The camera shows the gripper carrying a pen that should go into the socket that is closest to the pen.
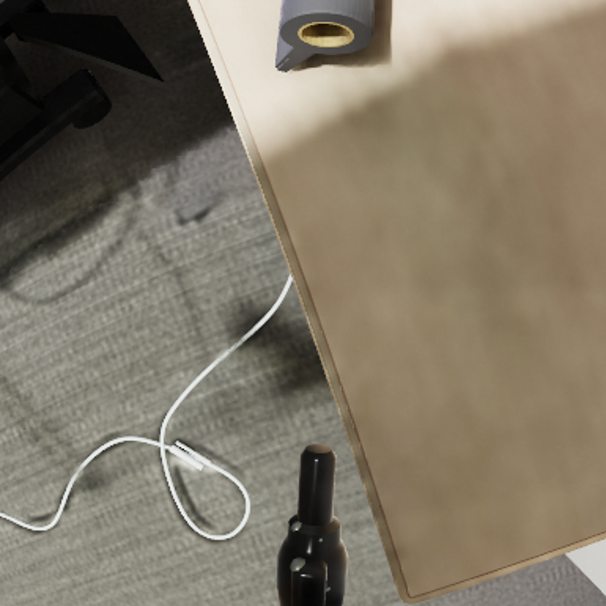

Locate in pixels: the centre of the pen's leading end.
(318, 447)
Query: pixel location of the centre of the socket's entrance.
(326, 35)
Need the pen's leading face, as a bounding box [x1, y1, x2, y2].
[300, 441, 336, 453]
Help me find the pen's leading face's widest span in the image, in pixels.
36 px
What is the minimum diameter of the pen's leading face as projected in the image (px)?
12 px
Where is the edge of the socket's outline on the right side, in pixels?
(350, 36)
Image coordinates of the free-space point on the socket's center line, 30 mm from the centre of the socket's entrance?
(314, 193)
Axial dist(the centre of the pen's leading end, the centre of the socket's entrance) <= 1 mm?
No
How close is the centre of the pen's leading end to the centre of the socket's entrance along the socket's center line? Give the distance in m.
0.0714 m
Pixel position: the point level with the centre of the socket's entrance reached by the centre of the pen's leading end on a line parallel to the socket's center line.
(345, 39)
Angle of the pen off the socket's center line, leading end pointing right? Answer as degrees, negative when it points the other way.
-1
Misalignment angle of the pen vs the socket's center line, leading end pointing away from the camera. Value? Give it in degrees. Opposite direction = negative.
-8
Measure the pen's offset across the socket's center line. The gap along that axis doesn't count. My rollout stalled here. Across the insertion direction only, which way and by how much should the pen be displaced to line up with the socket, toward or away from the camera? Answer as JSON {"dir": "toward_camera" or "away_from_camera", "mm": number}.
{"dir": "toward_camera", "mm": 1.0}
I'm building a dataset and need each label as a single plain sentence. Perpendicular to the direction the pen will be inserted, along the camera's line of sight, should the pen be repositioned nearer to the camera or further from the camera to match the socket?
It should be repositioned nearer to the camera.
